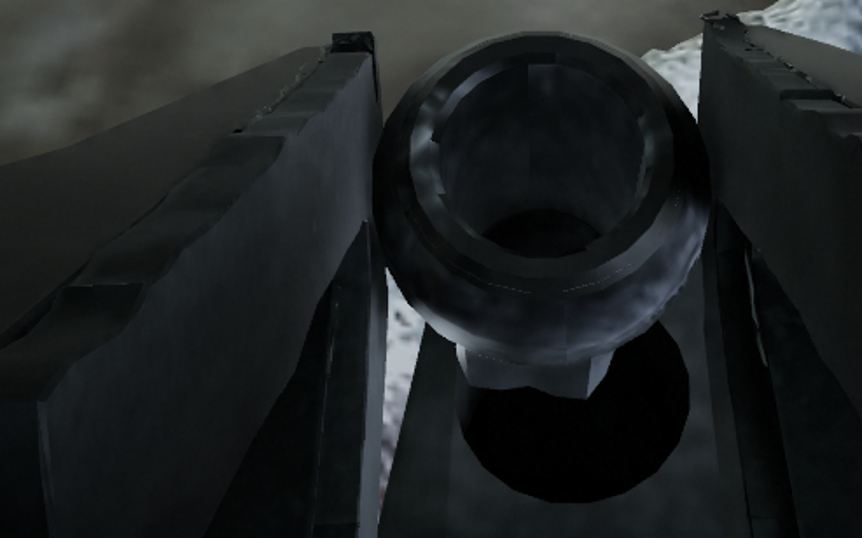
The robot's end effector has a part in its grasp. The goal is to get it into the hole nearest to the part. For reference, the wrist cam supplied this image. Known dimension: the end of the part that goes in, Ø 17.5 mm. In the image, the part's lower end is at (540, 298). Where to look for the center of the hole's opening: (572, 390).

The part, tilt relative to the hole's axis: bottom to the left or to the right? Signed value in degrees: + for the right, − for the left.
-1

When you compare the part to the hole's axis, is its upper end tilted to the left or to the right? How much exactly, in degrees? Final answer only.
right, 1 deg

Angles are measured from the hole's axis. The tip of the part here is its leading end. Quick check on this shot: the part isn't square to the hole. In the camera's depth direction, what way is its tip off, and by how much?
Away from the camera, 10°

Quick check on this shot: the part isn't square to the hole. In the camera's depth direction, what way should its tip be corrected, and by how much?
Toward the camera, 10°

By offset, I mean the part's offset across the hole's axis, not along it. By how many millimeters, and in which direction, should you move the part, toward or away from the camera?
4.7 mm toward the camera

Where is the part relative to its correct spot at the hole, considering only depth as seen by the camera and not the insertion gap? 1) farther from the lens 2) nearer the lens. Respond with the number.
1

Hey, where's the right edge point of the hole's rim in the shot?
(690, 391)

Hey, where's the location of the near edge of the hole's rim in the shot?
(571, 504)

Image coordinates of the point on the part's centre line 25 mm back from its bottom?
(542, 173)

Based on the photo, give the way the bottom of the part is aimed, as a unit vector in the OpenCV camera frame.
[-0.05, 0.42, 0.91]

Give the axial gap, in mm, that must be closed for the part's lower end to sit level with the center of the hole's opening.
6.5 mm

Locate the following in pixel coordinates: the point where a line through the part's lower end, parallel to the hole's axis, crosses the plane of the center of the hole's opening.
(541, 336)
